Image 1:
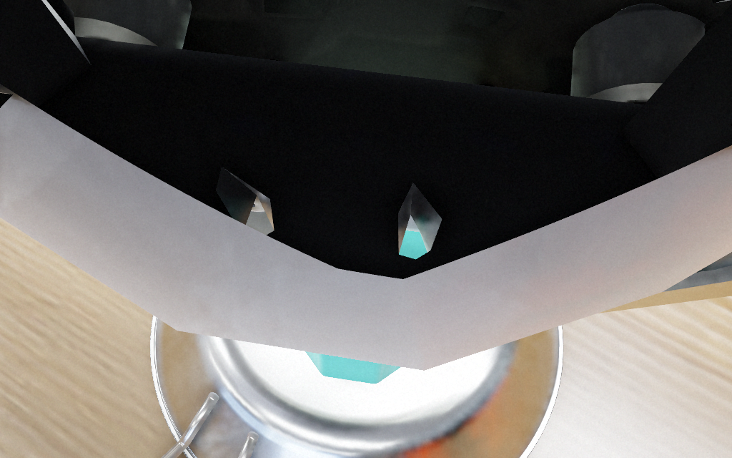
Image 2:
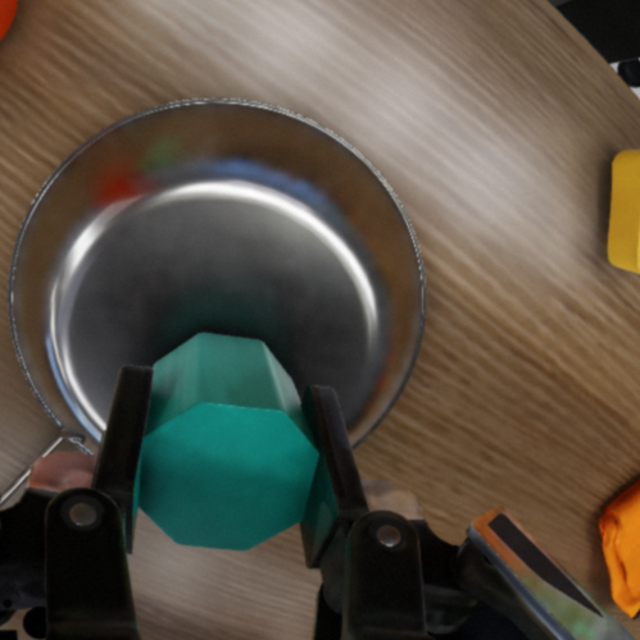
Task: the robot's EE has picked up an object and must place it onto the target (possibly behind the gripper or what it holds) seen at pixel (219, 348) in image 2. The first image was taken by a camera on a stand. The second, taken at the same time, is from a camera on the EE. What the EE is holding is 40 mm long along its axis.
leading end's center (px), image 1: (361, 319)
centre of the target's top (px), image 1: (360, 282)
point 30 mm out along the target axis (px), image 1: (362, 230)
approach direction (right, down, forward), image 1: [-0.03, 0.53, 0.85]
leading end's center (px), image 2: (220, 398)
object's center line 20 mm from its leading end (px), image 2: (223, 435)
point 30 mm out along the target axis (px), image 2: (222, 398)
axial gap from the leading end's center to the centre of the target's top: 3.0 mm
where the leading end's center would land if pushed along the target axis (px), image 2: (219, 393)
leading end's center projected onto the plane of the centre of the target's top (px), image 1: (361, 323)
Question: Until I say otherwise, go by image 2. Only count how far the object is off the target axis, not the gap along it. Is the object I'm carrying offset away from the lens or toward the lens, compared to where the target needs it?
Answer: It's offset away from the lens.
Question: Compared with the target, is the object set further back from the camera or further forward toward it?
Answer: Further back
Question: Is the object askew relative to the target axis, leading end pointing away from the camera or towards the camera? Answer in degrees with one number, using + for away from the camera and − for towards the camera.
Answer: 0
